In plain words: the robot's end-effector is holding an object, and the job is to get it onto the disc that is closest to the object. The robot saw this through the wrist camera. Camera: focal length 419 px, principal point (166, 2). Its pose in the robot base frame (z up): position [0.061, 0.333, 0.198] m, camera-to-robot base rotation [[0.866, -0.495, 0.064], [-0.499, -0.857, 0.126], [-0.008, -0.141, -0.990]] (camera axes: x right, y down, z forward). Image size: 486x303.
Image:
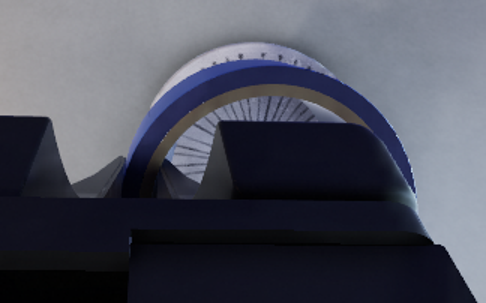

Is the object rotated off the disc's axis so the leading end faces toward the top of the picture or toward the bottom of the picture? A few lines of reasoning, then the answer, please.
Leading end at (252, 183)
10 mm back along its center line: (259, 194)
If it were straight, that would be at (257, 191)
The difference has a component of 2.6 px toward the bottom of the picture
At about 2.93 px/mm, that's 2.6 / 2.93 = 0.9 mm
Its tail end leans asin(0.9 / 10) = 5° that way, so its leading end points toward the top of the picture
So: Up
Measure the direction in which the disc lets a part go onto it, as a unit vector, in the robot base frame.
[0.00, 0.00, -1.00]
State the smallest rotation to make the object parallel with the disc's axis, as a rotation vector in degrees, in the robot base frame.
[-6, -1, 0]
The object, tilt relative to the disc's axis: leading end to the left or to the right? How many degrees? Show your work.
Leading end at (252, 183)
10 mm back along its center line: (259, 194)
If it were straight, that would be at (257, 191)
The difference has a component of 1.7 px to the right
At about 2.78 px/mm, that's 1.7 / 2.78 = 0.6 mm
Its tail end leans asin(0.6 / 10) = 3° that way, so its leading end points to the left
So: 3° left
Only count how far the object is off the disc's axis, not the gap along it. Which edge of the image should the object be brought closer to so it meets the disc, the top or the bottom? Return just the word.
top
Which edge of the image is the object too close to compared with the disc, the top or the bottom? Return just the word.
bottom
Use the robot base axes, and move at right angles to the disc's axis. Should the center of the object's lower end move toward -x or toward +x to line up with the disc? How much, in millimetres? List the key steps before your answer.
Move to the right ≈ 6.1 mm, along [0.87, -0.50, 0.00]
Move toward the bottom of the picture ≈ -3.1 mm, along [-0.50, -0.87, 0.00]
x: 6.1 × 0.87 + -3.1 × -0.5 = 6.9 mm
So: 6.9 mm +x
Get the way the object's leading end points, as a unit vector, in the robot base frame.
[-0.01, 0.11, -0.99]
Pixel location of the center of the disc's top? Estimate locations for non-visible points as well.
(256, 162)
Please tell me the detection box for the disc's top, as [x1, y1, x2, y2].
[137, 42, 375, 292]
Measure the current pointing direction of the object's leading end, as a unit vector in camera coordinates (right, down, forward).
[-0.06, 0.05, 1.00]
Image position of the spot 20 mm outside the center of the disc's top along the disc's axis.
(267, 174)
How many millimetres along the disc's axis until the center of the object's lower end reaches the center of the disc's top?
21.3 mm
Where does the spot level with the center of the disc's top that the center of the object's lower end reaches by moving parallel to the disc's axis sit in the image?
(242, 169)
